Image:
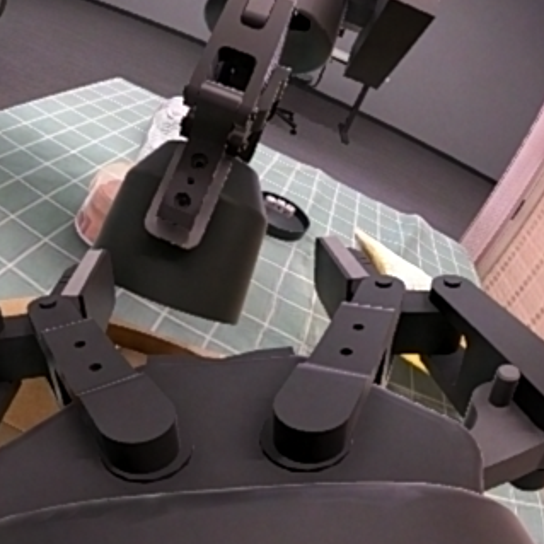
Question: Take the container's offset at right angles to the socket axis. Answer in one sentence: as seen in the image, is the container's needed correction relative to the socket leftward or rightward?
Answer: Its needed correction is rightward.
